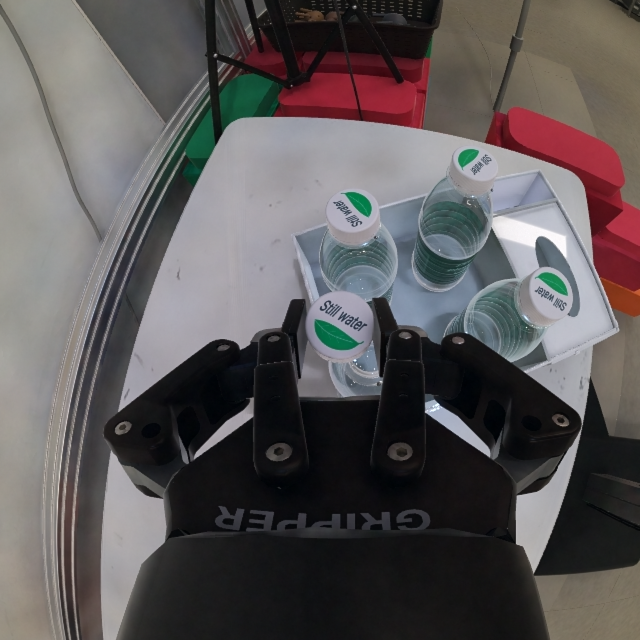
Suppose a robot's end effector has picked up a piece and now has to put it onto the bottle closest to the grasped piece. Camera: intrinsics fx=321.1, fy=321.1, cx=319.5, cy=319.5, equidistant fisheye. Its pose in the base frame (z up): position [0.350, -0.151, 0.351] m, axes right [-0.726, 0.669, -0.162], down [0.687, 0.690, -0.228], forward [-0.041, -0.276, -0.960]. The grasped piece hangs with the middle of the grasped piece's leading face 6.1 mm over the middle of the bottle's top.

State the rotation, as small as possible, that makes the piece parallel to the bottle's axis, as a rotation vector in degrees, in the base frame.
[4, 3, 0]

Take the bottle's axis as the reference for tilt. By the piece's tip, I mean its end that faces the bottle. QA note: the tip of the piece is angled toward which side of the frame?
Left

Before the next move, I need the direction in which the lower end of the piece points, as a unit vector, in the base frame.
[0.05, -0.08, -1.00]

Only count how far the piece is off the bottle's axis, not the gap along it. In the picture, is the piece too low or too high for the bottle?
It's too high in the picture.

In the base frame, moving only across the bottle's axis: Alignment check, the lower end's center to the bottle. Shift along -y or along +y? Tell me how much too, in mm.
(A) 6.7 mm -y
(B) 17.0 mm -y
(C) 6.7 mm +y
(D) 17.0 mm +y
D

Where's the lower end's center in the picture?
(340, 330)

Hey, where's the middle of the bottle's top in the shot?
(370, 350)

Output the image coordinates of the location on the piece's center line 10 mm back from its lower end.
(340, 326)

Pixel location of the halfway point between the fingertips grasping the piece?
(339, 317)

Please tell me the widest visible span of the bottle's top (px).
51

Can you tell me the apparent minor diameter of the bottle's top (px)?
50

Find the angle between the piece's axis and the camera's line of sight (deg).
10

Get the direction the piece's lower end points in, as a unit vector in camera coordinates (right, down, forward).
[0.07, 0.21, 0.98]

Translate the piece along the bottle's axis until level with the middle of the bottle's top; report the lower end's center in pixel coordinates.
(341, 332)
